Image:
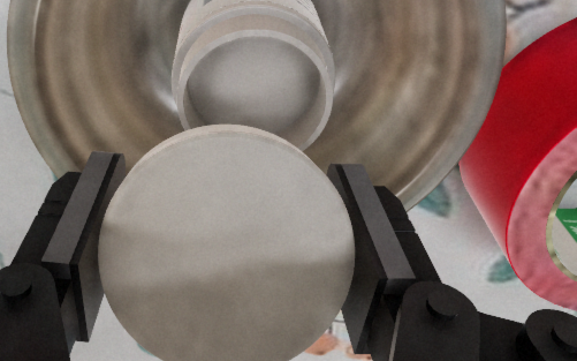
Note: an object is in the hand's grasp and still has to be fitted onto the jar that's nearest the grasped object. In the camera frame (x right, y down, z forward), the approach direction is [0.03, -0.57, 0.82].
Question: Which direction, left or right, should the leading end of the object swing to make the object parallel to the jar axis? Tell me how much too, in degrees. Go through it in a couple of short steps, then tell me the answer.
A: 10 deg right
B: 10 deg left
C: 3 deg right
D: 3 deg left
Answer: Leading end at [224, 240]
10 mm back along its center line: [226, 256]
If it were straight, that would be at [224, 273]
The difference has a component of 2.6 px right
At about 4.95 px/mm, that's 2.6 / 4.95 = 0.5 mm
Its back end leans asin(0.5 / 10) = 3° that way, so its leading end points left
Answer: C

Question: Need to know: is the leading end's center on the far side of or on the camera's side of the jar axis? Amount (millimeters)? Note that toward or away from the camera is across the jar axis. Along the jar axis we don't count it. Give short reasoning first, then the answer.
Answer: Leading end at [224, 240], jar at [254, 103]
Gap along the axis ≈ 44.4 mm
Pushed straight on, it lands at [226, 132]
Its miss has a component of 28.0 px away from the camera
Scale that way ≈ 3.09 px/mm
Offset = 28.0 / 3.09 = 9.1 mm
Answer: 9.1 mm to the far side

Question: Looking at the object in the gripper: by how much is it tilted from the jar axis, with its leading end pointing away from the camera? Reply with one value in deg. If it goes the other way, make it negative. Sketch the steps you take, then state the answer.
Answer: If it were straight, the object would be seen about 43° from end-on
It's seen about 19° from end-on
Its back end leans 43 - 19 = 24° towards the camera, so its leading end points away from the camera
Answer: 24
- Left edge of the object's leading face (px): [108, 244]
